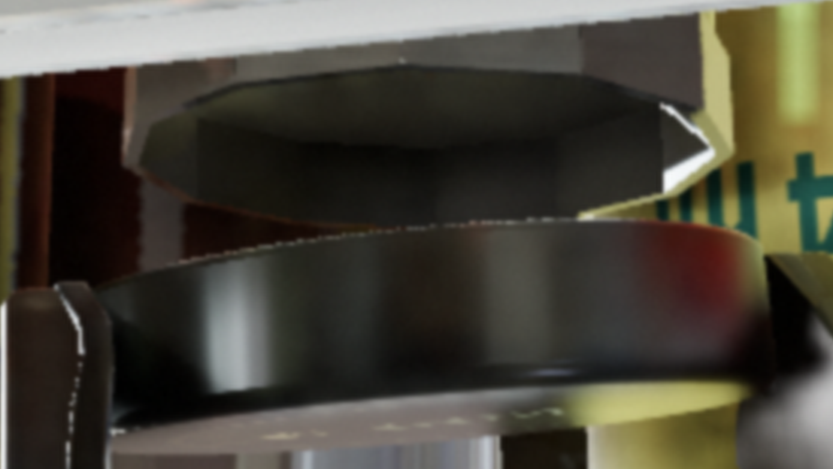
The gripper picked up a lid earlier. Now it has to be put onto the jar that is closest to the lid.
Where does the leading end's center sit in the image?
(402,284)

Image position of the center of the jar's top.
(417,162)

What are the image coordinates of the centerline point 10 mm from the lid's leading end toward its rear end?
(415,400)

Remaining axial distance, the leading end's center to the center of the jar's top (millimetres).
10.9 mm

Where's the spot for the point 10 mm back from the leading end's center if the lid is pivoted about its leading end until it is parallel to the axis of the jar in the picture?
(402,399)

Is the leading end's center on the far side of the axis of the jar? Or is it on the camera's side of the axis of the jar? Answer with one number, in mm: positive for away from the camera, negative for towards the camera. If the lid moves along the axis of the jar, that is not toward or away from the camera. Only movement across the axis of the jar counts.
0.1

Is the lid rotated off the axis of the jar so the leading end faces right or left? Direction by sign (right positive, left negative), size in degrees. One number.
-6.3

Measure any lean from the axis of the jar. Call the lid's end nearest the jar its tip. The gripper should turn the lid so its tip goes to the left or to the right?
So the tip goes to the right.

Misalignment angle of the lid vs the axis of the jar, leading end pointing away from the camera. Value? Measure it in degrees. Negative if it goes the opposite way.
-4.2

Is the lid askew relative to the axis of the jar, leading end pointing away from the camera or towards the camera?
towards

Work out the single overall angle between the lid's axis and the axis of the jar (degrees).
7.6
